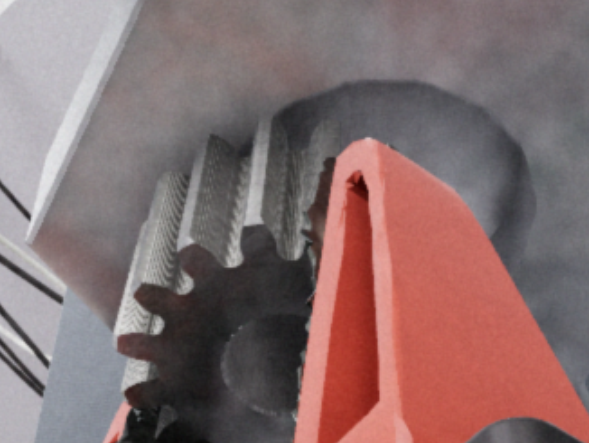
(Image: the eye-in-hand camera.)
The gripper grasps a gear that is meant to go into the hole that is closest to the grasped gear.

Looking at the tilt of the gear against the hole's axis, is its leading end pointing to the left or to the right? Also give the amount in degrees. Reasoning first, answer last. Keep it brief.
Leading end at [294, 248]
20 mm back along its center line: [287, 338]
If it were straight, that would be at [299, 343]
The difference has a component of 11.2 px to the left
At about 8.08 px/mm, that's 11.2 / 8.08 = 1.4 mm
Its tail end leans asin(1.4 / 20) = 4° that way, so its leading end points to the right
=> 4° right
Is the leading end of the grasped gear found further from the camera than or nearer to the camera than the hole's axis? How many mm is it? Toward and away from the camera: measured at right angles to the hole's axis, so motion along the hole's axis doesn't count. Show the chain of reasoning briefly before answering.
Leading end at [294, 248], hole at [376, 217]
Gap along the axis ≈ 4.1 mm
Pushed straight in, it lands at [293, 230]
Its miss has a component of 4.7 px further from the camera
Scale that way ≈ 5.91 px/mm
Offset = 4.7 / 5.91 = 0.8 mm
=> 0.8 mm further
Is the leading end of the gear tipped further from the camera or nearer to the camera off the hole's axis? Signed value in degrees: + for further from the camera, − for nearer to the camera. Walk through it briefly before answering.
If it were straight, the gear would be seen about 36° from end-on
It's seen about 34° from end-on
Its tail end leans 36 - 34 = 2° nearer to the camera, so its leading end points further from the camera
=> 2
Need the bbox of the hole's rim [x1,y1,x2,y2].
[218, 79, 535, 340]
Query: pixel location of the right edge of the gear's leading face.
[449, 238]
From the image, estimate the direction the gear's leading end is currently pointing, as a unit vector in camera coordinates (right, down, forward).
[0.06, -0.47, 0.88]
